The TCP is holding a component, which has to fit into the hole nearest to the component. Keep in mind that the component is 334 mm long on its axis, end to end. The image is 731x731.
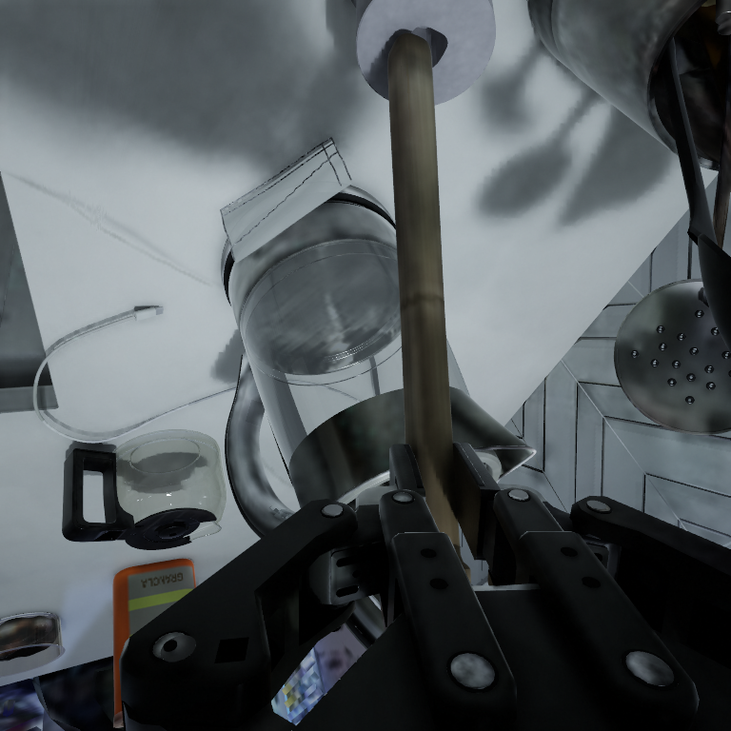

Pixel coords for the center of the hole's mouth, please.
[424, 48]
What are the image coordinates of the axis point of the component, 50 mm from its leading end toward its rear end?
[412, 127]
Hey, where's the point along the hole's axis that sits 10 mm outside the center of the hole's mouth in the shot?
[425, 62]
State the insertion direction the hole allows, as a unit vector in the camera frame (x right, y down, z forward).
[0.00, -0.93, 0.37]
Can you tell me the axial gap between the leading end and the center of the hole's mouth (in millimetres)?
4 mm
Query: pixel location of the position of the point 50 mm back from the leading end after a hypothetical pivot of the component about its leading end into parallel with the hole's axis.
[412, 125]
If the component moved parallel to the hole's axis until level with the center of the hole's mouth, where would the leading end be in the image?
[408, 43]
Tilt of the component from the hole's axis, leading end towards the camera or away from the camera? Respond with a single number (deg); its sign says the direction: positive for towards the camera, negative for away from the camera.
1
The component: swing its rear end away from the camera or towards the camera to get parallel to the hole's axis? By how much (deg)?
towards, 1 degree
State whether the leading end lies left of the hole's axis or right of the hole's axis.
left
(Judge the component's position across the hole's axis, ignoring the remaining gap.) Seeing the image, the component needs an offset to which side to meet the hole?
The right
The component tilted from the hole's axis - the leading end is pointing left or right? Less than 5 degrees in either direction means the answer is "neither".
neither
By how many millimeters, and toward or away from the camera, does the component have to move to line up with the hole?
4 mm away from the camera.
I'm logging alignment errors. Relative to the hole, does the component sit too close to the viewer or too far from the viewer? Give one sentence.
It sits too close to the viewer.
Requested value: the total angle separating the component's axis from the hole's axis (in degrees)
1 degree
